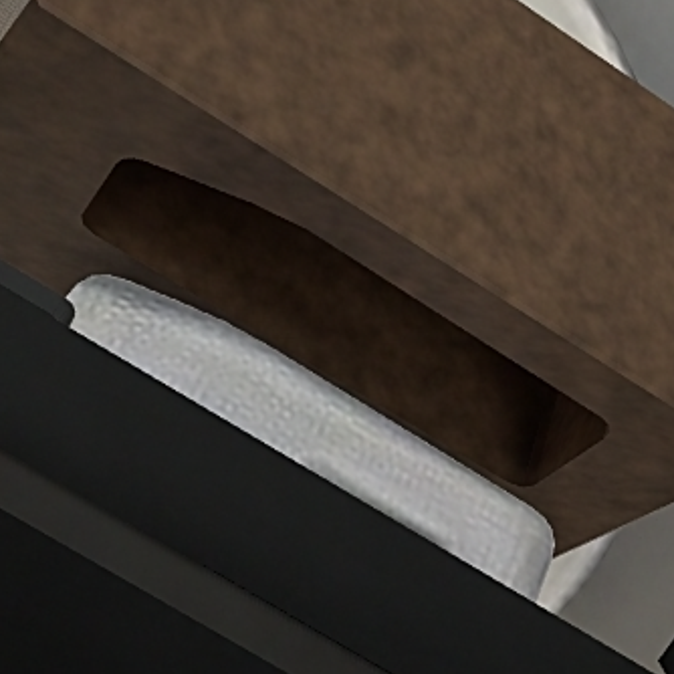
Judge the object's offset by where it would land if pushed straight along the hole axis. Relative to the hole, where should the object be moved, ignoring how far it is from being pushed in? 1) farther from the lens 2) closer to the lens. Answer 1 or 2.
2
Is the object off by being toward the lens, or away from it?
Away from the lens, 10.0 mm.
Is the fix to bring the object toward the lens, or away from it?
Toward the lens, 10.0 mm.
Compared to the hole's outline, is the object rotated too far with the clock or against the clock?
against
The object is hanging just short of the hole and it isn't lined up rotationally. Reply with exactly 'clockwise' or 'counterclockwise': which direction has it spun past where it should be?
counterclockwise
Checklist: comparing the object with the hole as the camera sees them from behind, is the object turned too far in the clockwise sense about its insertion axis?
No
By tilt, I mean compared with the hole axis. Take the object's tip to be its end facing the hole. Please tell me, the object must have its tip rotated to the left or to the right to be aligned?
To the left.
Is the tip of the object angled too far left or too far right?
Too far right
